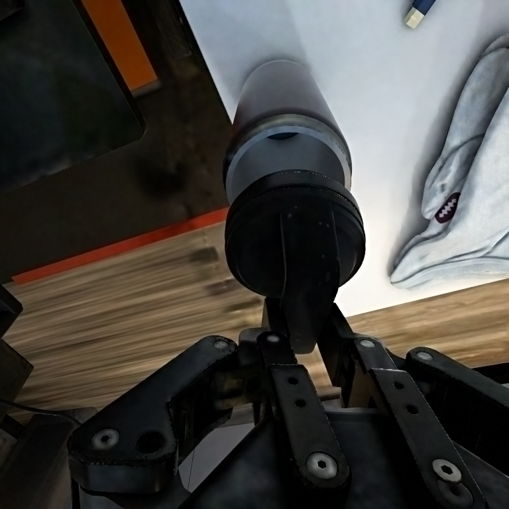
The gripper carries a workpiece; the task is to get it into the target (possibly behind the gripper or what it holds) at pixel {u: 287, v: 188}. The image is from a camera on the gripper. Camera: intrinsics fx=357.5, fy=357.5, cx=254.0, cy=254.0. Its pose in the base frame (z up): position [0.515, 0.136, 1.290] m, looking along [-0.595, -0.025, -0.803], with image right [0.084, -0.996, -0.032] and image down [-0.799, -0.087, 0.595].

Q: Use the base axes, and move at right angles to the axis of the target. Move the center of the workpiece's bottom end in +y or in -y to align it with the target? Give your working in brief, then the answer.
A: Move right ≈ -0.5 mm, along [0.23, -0.97, 0.00]
Move away from the camera ≈ -10.5 mm, along [-0.97, -0.23, 0.00]
y: -0.5 × -0.97 + -10.5 × -0.23 = 2.9 mm
Final answer: +y
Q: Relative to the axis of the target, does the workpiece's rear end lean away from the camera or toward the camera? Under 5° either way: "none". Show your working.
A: Leading end at (291, 219)
50 mm back along its center line: (297, 285)
If it were straight, that would be at (296, 272)
The difference has a component of 14.0 px away from the camera
At about 1.55 px/mm, that's 14.0 / 1.55 = 9.0 mm
Its rear end leans asin(9.0 / 50) = 10° that way, so its leading end points toward the camera
Final answer: Away
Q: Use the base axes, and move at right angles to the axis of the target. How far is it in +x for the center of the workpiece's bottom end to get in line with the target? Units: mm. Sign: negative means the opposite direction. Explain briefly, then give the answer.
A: Move right ≈ -0.5 mm, along [0.23, -0.97, 0.00]
Move away from the camera ≈ -10.5 mm, along [-0.97, -0.23, 0.00]
x: -0.5 × 0.23 + -10.5 × -0.97 = 10.1 mm
Final answer: 10.1
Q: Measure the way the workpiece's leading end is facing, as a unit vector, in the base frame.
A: [0.18, 0.03, -0.98]
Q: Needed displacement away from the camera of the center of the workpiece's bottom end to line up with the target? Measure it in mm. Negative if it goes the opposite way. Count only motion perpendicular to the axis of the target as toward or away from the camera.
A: -10.5
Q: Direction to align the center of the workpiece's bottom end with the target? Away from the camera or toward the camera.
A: Toward
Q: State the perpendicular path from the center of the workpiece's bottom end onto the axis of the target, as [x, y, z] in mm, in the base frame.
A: [10.2, 2.9, 0.0]
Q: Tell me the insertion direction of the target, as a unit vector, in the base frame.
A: [0.00, 0.00, -1.00]
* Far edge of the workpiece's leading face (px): (295, 258)
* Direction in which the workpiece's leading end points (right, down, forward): [0.01, -0.73, 0.68]
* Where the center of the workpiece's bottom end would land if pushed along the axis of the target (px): (290, 203)
